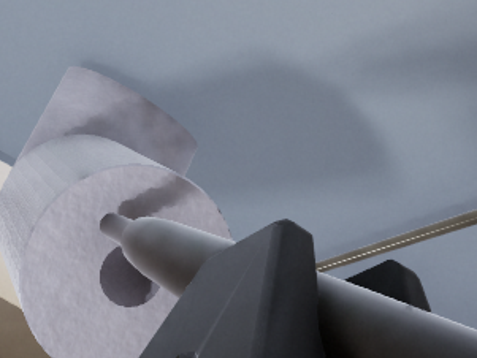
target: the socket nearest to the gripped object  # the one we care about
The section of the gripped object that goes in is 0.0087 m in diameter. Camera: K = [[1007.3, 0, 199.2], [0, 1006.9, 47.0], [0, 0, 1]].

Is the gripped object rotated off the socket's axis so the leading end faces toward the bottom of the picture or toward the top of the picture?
Down
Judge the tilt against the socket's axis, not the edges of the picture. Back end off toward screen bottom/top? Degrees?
Toward screen top, 2.1°
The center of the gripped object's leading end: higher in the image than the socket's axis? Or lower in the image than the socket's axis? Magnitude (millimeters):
9 mm higher
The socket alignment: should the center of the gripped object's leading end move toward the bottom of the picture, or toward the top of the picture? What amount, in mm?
9 mm down
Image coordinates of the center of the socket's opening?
(131, 274)
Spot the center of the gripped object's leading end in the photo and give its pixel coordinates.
(111, 225)
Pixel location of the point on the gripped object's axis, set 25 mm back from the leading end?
(160, 248)
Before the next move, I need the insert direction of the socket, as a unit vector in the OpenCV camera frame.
[-0.26, 0.00, 0.96]
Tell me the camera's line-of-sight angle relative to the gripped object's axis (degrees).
17.3
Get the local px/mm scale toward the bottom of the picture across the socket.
6.1
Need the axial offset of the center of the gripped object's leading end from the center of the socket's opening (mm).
3
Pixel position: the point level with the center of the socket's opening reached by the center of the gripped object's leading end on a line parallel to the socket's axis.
(108, 222)
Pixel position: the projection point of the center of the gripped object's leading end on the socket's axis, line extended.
(135, 279)
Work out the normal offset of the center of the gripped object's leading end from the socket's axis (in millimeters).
10
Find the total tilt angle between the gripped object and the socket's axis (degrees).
5.6
